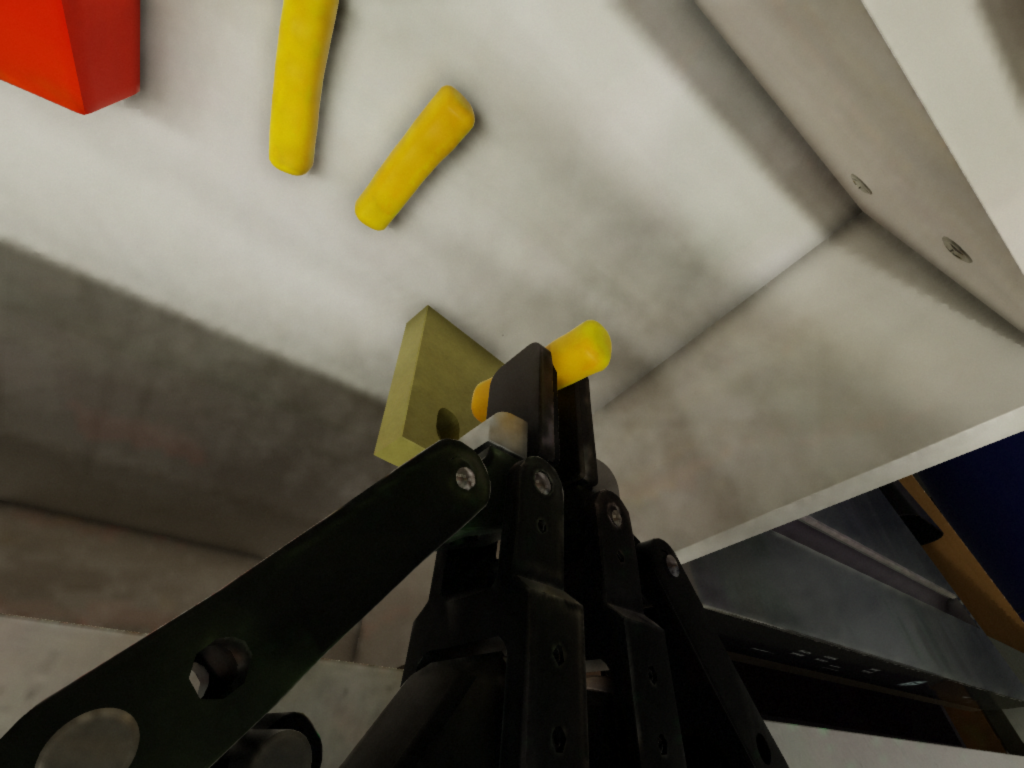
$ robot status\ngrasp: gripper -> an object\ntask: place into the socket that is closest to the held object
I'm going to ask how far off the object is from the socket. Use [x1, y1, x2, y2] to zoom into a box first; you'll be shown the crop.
[320, 250, 620, 550]
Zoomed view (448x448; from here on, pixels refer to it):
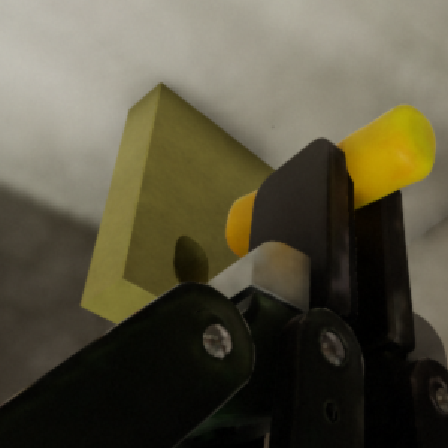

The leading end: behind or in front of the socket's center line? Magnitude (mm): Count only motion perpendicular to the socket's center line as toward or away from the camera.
9 mm in front

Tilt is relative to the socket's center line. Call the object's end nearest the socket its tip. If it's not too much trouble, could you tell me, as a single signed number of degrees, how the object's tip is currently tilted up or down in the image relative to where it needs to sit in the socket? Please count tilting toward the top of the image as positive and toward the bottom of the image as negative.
+3°

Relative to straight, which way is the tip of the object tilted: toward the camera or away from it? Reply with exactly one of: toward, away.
away

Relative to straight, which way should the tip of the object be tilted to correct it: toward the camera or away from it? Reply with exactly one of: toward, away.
toward
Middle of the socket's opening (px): [191, 265]
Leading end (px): [237, 233]
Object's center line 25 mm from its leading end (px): [312, 193]

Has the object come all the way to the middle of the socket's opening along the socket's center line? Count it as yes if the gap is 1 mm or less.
No
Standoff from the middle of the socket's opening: 24 mm
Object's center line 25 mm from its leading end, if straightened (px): [322, 179]
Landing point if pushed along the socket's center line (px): [169, 276]
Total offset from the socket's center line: 9 mm
